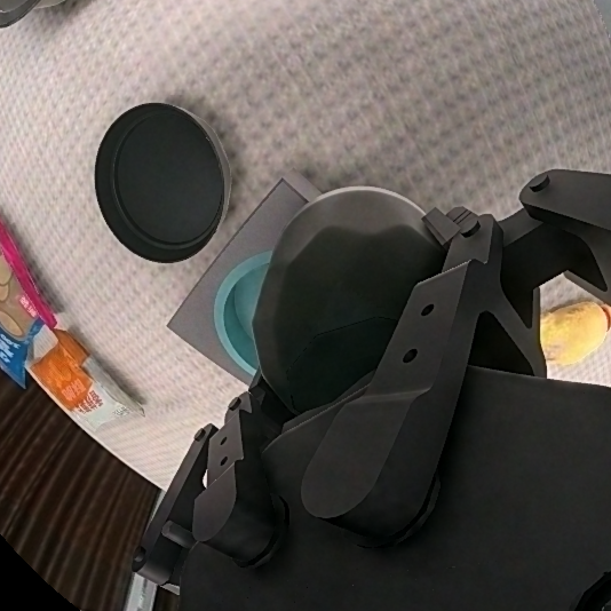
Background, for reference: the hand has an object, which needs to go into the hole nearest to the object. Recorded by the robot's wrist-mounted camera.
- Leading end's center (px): [360, 273]
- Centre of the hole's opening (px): [298, 331]
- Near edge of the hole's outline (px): [302, 260]
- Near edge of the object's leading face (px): [372, 186]
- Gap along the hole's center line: 3.8 mm
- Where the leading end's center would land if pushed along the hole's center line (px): [359, 269]
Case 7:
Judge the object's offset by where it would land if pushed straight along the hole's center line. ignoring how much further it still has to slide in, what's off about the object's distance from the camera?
it's too close
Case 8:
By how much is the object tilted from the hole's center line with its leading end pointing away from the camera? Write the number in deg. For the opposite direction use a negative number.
-1
